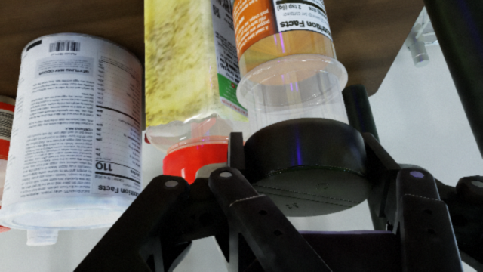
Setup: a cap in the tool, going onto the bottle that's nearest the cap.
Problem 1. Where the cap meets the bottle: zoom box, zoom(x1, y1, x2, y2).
zoom(200, 10, 400, 210)
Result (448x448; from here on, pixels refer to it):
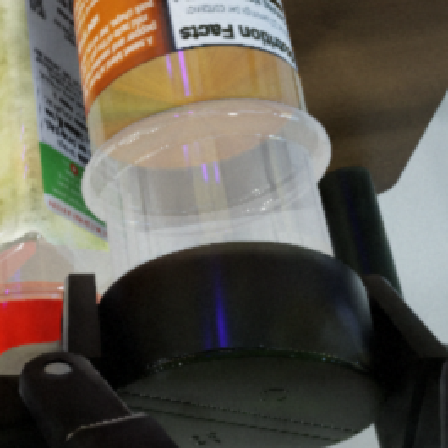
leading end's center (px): [227, 315]
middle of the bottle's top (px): [207, 189]
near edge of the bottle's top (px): [196, 129]
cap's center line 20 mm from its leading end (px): [237, 405]
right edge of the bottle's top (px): [328, 166]
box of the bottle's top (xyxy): [91, 125, 327, 239]
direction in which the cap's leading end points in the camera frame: [0.00, -0.85, 0.52]
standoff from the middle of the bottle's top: 29.0 mm
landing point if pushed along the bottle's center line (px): [205, 190]
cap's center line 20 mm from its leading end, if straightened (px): [244, 410]

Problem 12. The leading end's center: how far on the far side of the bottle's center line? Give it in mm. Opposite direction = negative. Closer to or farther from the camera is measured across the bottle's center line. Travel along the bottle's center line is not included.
+0.3

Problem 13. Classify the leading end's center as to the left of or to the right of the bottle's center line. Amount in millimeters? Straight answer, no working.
left, 0.4 mm

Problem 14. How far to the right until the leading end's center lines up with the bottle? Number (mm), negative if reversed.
+0.4

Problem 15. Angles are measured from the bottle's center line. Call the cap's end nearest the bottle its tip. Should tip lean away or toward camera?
toward
